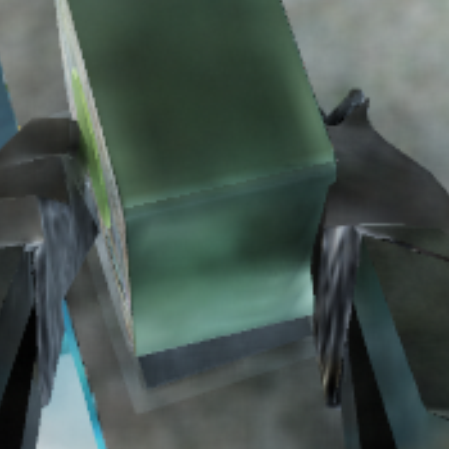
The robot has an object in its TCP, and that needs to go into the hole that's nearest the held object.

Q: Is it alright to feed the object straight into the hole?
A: Not yet. Tilt the object's back end 7 degrees left, pivoting on its leading end. Roll it 2 degrees counterclockwise, as seen from its back end. Then slide it straight in.
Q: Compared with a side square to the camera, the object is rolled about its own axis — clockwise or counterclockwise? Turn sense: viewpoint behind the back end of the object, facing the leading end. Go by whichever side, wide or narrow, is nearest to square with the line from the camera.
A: Counterclockwise
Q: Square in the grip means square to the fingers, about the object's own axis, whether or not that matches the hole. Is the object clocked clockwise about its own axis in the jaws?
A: No
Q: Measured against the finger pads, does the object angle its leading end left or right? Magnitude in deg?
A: 0 degrees
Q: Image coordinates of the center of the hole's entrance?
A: x=187, y=224
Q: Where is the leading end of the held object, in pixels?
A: x=185, y=203
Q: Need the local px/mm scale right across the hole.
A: 8.0
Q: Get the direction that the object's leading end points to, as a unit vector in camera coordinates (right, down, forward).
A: [0.01, 0.52, 0.86]
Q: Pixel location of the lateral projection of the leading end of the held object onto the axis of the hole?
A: x=182, y=205
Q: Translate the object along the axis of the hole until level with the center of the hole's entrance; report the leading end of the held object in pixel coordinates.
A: x=191, y=222
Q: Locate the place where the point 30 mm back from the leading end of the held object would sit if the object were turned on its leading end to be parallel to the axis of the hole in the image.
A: x=147, y=73
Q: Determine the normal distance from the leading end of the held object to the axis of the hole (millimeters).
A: 1 mm
